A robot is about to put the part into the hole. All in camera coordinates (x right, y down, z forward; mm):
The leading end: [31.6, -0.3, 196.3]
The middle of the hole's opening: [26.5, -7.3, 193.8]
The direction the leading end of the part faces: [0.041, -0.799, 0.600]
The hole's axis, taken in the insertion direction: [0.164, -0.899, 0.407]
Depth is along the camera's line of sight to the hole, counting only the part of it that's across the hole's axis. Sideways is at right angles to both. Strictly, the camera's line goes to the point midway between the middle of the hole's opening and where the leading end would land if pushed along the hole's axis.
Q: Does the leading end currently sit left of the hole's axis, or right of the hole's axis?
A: right
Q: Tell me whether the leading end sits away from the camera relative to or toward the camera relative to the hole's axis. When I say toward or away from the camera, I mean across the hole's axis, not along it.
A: away
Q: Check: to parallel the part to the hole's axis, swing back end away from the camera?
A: yes
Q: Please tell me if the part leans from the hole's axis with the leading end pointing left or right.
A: left
